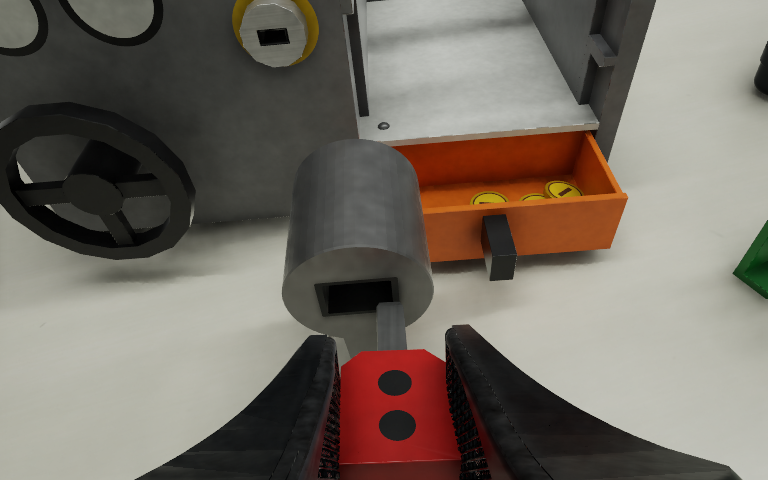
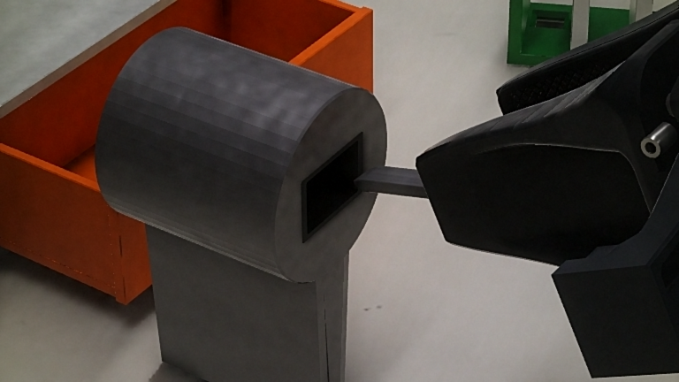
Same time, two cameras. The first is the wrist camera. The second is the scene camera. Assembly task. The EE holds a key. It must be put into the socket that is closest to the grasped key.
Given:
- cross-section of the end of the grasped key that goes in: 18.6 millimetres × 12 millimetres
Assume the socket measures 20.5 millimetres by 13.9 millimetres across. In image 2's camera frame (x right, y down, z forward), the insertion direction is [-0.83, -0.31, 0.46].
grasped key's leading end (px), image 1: (389, 303)
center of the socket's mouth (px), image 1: (358, 297)
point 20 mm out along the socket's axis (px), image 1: (359, 355)
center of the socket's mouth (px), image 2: (332, 187)
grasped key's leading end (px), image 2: (361, 177)
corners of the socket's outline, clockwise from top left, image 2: (306, 183), (358, 139), (358, 190), (307, 235)
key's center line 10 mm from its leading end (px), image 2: (397, 181)
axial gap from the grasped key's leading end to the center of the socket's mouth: 1.5 mm
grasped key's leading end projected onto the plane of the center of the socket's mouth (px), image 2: (355, 175)
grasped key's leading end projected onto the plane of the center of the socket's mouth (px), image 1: (389, 299)

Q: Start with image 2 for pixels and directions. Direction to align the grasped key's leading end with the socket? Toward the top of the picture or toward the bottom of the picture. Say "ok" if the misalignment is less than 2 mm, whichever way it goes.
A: down

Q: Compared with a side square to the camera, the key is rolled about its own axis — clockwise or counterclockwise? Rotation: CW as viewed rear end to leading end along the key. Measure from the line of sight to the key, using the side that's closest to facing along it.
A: counterclockwise

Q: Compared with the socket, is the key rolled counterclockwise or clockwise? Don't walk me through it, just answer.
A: clockwise

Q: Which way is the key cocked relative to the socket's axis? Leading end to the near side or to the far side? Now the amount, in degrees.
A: far side, 10 deg

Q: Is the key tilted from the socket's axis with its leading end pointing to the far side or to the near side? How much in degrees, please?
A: far side, 10 deg

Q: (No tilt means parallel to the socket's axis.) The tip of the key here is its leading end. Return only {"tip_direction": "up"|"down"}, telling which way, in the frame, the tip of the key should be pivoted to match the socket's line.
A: {"tip_direction": "up"}

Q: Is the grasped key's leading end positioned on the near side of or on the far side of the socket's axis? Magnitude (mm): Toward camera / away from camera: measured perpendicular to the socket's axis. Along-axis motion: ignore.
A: far side, 8.4 mm

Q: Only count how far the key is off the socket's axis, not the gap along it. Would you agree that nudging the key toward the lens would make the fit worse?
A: No

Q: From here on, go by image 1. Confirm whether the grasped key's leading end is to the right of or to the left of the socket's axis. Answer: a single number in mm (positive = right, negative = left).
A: 9.2

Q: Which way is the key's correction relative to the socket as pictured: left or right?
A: Left
